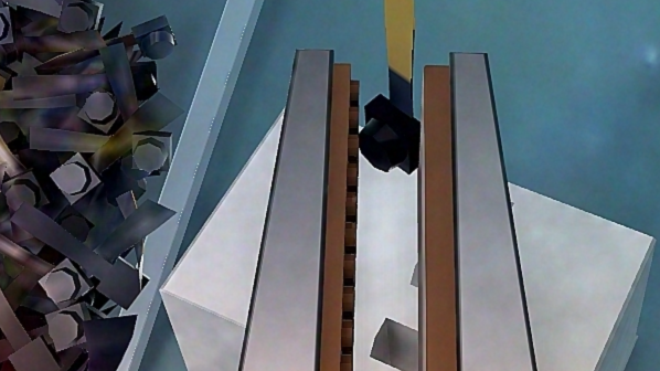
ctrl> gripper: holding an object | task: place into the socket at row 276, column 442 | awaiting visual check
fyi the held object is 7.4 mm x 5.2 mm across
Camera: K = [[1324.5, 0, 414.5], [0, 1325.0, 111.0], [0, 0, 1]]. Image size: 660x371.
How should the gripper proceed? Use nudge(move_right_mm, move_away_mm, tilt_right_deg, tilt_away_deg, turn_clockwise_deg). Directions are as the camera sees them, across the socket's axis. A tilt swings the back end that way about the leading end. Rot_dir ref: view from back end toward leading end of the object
nudge(6.5, 1.9, -1, -2, -17)

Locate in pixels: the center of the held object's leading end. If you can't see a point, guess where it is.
(388, 158)

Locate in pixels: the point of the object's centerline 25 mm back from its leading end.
(383, 20)

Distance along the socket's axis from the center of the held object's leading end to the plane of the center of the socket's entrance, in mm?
32.5 mm

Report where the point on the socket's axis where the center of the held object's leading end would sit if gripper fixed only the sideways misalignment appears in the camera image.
(439, 143)

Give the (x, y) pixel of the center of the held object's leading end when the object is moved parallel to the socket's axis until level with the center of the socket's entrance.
(398, 289)

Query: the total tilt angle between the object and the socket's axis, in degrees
2°
